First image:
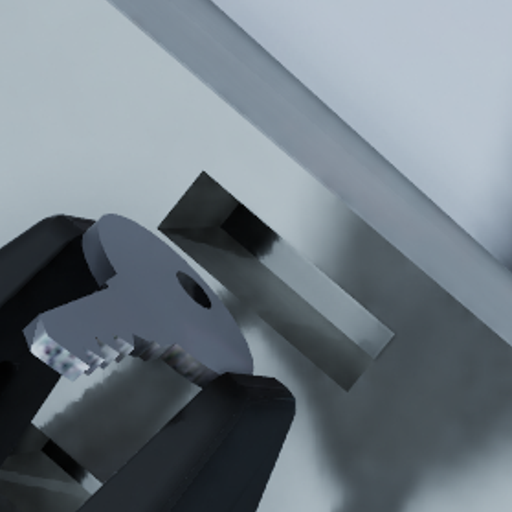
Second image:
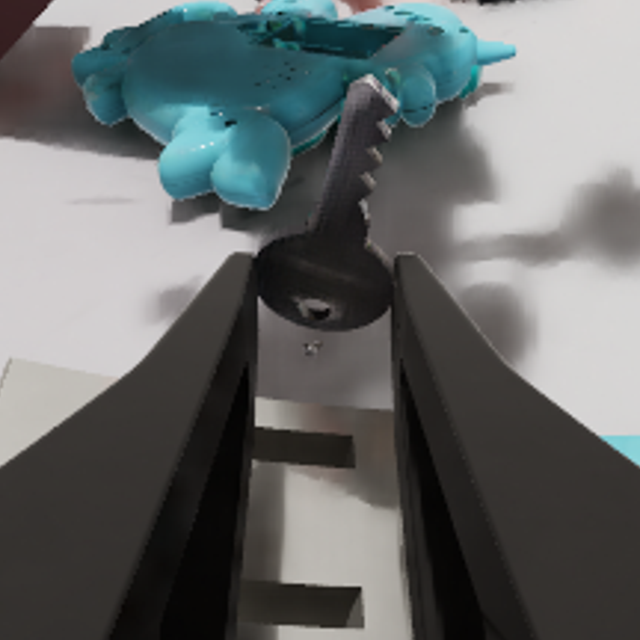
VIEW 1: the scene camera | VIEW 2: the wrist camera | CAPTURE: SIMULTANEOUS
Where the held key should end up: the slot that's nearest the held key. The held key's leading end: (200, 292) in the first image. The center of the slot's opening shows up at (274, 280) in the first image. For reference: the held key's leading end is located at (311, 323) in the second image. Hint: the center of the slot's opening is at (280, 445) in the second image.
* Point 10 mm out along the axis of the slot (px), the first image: (250, 282)
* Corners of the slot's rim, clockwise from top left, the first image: (203, 169), (394, 334), (347, 392), (156, 228)
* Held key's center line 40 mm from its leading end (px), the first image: (52, 344)
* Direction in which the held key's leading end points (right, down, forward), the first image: [0.25, -0.09, 0.96]
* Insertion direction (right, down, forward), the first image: [0.19, -0.01, 0.98]
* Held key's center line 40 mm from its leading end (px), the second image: (369, 96)
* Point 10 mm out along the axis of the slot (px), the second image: (288, 409)
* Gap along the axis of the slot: 30 mm
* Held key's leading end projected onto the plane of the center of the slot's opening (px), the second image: (283, 447)
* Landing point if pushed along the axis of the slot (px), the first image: (277, 286)
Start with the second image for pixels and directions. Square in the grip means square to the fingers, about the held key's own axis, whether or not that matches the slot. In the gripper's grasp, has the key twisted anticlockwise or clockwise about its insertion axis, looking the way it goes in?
Clockwise
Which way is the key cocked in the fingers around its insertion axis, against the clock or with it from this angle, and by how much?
With the clock, 9°
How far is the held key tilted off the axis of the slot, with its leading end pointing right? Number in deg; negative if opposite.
-1
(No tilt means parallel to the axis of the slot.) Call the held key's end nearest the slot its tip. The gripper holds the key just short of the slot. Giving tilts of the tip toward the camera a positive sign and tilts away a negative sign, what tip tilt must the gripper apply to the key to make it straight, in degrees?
+6°
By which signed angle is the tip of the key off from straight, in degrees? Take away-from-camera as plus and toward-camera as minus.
+6°
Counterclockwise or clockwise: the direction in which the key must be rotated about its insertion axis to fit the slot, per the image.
counterclockwise
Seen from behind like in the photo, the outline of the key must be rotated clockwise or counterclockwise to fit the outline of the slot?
counterclockwise
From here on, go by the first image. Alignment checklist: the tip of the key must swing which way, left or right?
left
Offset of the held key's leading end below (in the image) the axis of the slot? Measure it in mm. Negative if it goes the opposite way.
1
